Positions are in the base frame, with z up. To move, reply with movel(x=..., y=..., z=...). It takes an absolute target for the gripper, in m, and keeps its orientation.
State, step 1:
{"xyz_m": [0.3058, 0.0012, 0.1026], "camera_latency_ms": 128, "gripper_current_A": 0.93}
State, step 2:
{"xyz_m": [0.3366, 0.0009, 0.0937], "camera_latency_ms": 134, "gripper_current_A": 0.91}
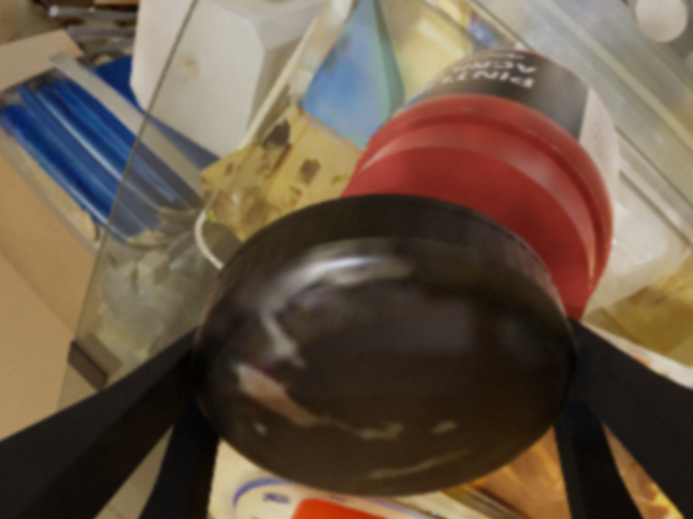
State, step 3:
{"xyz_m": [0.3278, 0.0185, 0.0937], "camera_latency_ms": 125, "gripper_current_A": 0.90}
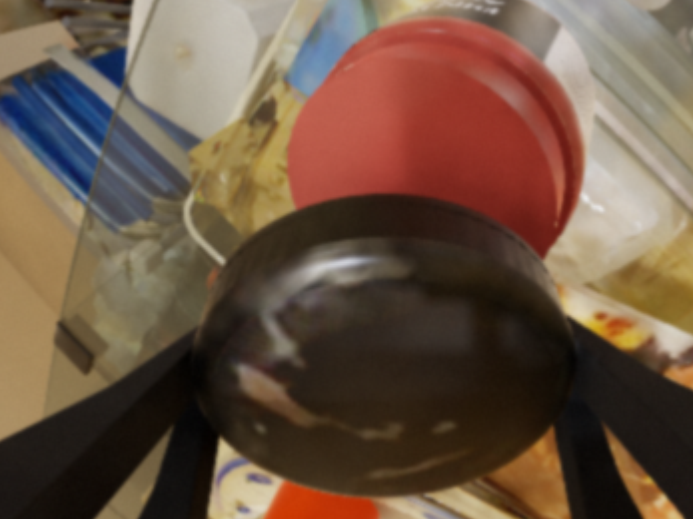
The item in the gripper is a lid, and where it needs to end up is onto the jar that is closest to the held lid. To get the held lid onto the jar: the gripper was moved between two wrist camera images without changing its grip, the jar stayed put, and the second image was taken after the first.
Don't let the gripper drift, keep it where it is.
movel(x=0.3278, y=0.0185, z=0.0937)
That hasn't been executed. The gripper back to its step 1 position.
movel(x=0.3058, y=0.0012, z=0.1026)
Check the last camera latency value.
125 ms
